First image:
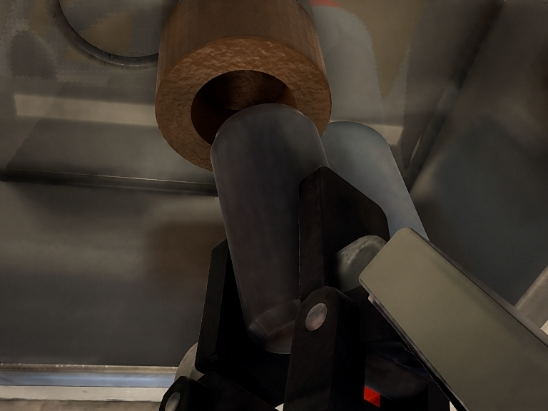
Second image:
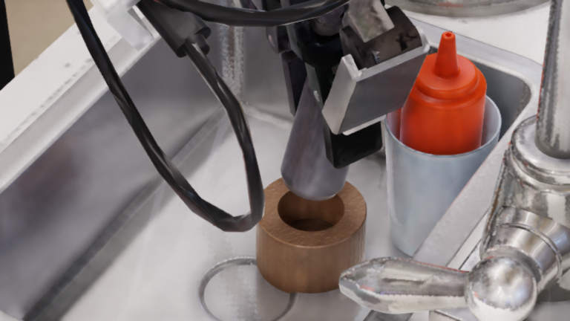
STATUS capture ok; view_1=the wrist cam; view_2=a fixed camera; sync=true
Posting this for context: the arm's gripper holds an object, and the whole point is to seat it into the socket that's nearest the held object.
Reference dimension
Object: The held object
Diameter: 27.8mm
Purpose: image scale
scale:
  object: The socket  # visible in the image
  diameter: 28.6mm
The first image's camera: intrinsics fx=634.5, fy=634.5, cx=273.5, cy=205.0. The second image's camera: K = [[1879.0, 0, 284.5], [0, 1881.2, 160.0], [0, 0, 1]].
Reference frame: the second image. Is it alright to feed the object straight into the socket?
Not yet. Tilt the object's tail end 13° left and 4° towards the camera, pivoting on its leading end. Move the object 0.0043 m towards the camera. Then slide it straight in.
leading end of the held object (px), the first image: x=261, y=134
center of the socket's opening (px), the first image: x=244, y=114
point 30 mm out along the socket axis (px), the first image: x=249, y=195
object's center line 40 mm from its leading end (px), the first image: x=298, y=273
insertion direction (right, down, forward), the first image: [-0.08, -0.74, 0.67]
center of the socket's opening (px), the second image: x=311, y=208
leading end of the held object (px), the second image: x=310, y=182
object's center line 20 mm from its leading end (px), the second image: x=321, y=145
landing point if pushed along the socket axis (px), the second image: x=310, y=201
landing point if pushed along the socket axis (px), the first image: x=258, y=108

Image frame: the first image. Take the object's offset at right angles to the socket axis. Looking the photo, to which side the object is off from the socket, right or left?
Right

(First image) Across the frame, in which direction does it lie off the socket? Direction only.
right
